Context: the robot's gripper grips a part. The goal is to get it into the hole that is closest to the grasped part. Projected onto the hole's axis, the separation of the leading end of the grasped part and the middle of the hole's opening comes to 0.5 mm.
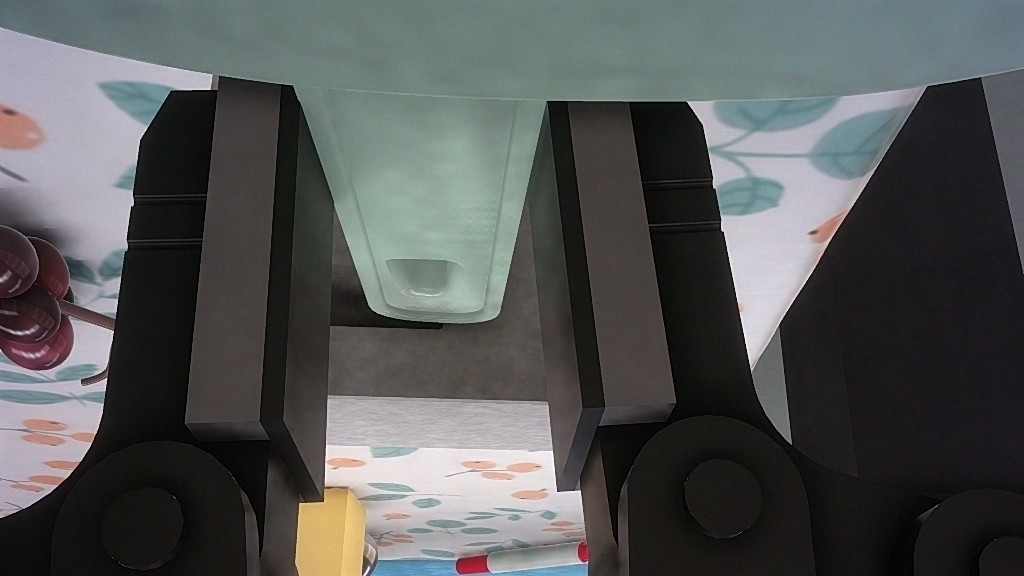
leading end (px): (436, 297)
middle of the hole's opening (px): (374, 296)
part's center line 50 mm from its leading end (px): (441, 169)
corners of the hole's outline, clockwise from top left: (306, 263), (445, 268), (443, 329), (300, 325)
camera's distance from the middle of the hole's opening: 15.2 cm
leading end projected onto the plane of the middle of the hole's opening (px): (436, 298)
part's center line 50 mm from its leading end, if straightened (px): (436, 112)
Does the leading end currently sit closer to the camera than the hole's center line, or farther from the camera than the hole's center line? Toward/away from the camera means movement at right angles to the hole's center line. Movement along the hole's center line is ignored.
closer
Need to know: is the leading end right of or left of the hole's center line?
right
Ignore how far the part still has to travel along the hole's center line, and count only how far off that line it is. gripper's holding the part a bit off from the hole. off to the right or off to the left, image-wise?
to the right
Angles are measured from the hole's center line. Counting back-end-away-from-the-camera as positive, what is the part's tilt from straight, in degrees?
-8 degrees
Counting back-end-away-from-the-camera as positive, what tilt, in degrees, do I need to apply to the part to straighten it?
8 degrees
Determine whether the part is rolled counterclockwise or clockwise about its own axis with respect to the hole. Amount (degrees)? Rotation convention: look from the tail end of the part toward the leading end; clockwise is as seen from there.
clockwise, 1°
